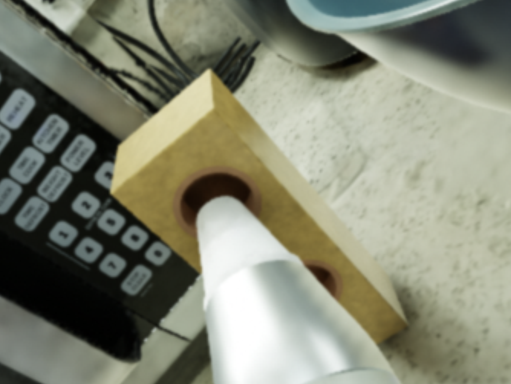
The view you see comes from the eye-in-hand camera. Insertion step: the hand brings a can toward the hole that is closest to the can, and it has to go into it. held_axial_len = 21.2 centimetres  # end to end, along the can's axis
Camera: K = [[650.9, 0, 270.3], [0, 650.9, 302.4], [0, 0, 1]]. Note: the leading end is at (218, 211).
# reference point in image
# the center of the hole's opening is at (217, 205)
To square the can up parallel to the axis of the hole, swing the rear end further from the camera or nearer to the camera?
Nearer
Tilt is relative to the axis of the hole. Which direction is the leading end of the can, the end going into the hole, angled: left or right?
left
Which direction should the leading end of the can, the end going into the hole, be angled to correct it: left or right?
right
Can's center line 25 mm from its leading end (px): (240, 259)
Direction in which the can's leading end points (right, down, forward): [-0.35, -0.75, 0.56]
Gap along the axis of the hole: 0.32 cm
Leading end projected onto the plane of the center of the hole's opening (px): (217, 206)
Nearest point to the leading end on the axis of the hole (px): (217, 210)
